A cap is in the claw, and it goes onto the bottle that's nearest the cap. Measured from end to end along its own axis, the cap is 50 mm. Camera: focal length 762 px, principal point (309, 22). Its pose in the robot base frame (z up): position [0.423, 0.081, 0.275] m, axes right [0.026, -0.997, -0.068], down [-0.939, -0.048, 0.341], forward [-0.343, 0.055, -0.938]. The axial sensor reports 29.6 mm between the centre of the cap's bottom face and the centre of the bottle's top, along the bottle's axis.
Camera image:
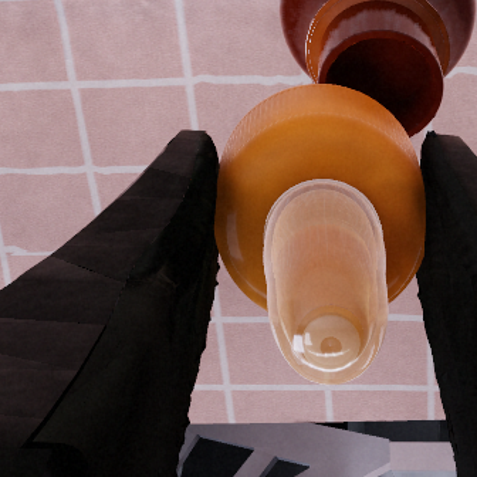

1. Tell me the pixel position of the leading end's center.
(318, 181)
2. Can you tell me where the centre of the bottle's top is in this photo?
(380, 89)
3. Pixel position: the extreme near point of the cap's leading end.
(320, 82)
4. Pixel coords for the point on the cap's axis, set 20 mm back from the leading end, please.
(319, 228)
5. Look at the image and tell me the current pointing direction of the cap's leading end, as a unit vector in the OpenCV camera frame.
[0.01, -0.11, 0.99]
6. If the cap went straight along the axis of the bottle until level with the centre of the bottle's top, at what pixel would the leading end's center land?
(327, 100)
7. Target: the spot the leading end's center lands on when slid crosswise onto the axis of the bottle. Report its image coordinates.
(383, 167)
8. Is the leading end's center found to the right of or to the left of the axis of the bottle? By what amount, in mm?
10.3 mm left
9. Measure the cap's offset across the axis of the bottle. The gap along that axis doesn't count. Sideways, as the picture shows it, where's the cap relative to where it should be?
Too far left
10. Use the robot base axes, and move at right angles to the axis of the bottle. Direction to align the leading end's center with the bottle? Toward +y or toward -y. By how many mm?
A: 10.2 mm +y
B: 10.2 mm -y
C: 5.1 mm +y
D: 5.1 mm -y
B
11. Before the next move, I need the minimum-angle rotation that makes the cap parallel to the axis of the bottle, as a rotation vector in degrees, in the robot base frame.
[-3, -14, 0]
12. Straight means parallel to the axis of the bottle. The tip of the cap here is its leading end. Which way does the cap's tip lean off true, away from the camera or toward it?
Away
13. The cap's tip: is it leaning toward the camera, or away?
away
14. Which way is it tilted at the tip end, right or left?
left
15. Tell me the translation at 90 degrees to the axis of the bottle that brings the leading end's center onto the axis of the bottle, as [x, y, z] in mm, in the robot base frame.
[3.2, -10.2, 0.0]
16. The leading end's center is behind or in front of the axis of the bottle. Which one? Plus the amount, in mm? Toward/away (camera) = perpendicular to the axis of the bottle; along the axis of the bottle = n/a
3.0 mm behind
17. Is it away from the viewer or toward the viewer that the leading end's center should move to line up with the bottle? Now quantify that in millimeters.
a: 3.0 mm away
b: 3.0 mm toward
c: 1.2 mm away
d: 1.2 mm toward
b
